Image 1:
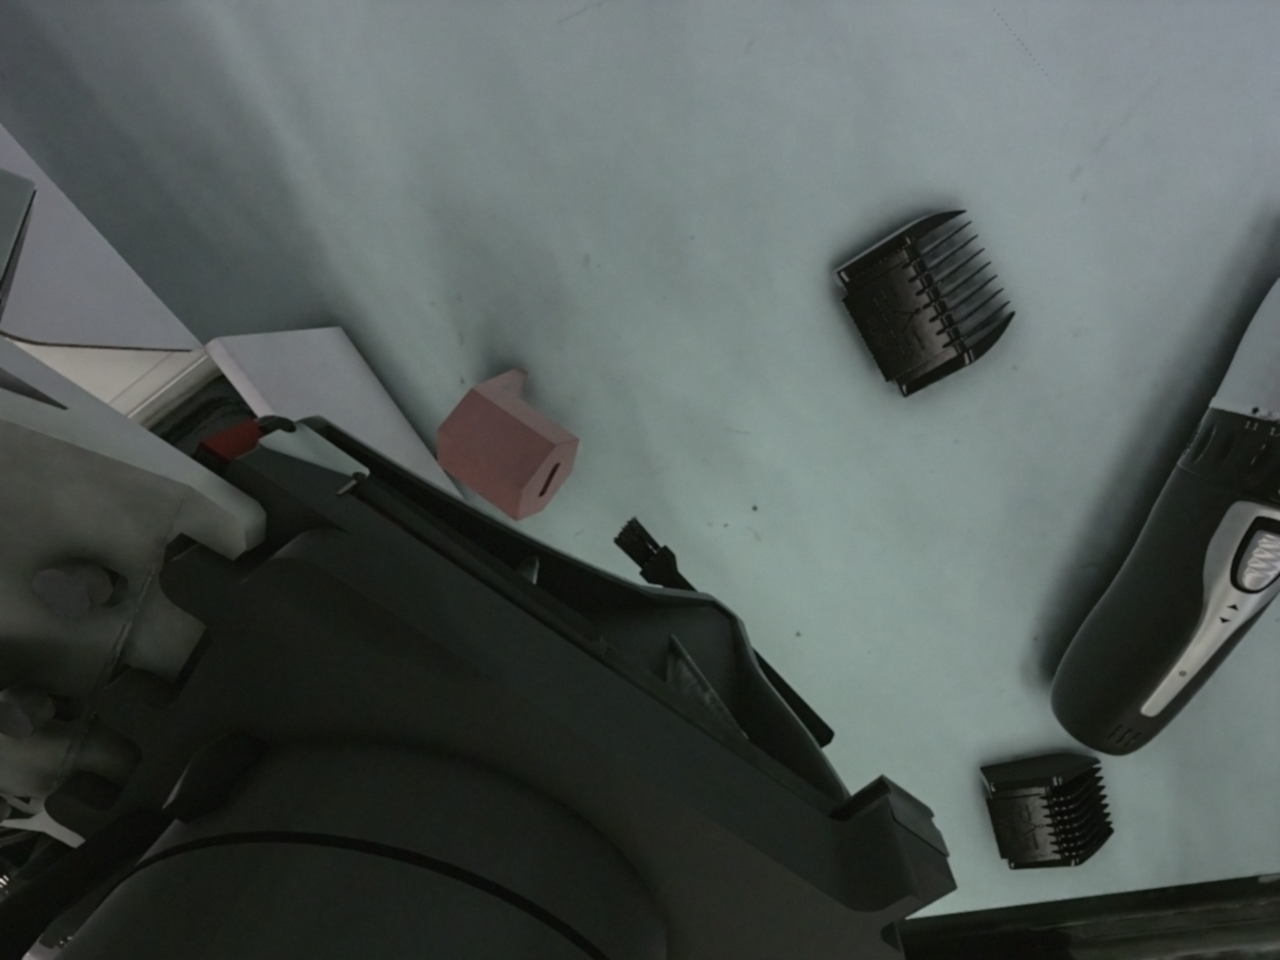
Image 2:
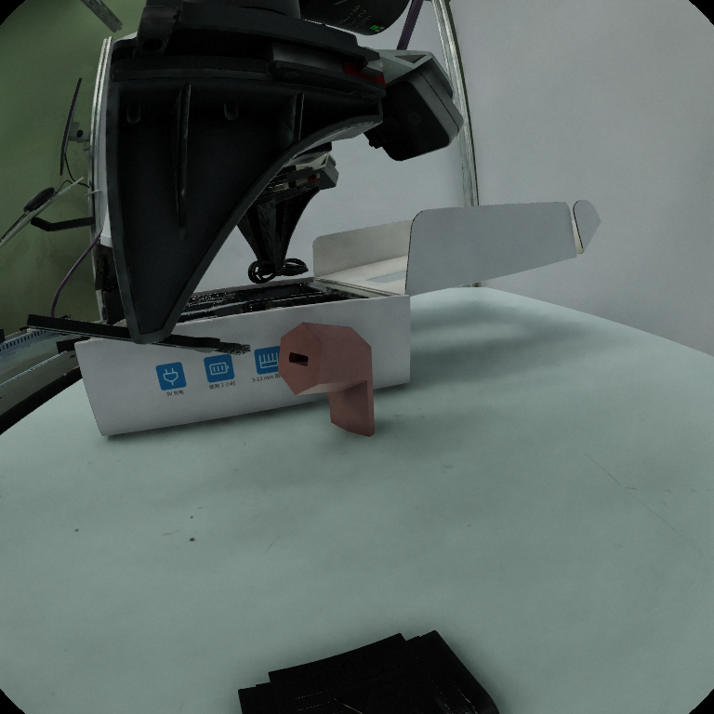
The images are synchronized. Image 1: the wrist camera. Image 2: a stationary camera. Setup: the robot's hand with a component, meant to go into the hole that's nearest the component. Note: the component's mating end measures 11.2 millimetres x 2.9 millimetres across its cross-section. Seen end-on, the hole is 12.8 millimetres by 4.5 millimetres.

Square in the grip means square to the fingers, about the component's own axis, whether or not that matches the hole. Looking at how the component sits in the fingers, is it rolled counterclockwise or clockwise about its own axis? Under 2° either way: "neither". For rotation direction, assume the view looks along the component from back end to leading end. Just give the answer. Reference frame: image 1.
counterclockwise
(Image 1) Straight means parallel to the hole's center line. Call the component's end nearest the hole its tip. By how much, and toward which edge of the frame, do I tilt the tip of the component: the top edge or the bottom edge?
11° toward the bottom edge
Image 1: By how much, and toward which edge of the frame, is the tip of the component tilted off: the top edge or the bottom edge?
11° toward the top edge
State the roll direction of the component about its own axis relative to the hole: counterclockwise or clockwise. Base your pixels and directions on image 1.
counterclockwise
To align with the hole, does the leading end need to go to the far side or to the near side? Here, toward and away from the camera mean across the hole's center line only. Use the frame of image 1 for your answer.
far side
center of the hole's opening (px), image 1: (549, 480)
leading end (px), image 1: (621, 527)
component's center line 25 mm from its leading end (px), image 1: (681, 590)
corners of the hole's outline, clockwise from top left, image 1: (554, 463), (561, 461), (544, 495), (537, 498)
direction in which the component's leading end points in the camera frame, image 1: [-0.69, -0.70, 0.21]
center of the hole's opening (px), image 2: (298, 359)
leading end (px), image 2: (246, 350)
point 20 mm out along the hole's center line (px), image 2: (259, 359)
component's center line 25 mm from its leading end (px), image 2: (181, 342)
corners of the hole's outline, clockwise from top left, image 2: (289, 351), (308, 356), (307, 366), (288, 361)
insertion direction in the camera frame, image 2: [0.63, 0.00, 0.77]
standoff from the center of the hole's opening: 27.9 mm
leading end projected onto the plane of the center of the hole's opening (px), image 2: (302, 351)
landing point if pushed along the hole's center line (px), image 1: (546, 475)
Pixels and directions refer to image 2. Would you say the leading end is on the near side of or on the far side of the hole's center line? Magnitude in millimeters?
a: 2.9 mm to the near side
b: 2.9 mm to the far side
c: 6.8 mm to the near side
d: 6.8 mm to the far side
a
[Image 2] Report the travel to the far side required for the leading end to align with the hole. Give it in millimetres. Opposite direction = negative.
2.9
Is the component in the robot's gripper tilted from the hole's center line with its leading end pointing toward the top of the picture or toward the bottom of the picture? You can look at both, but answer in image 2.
down
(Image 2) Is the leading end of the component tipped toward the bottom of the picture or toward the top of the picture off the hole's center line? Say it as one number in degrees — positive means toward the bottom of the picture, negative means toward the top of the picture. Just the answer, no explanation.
6
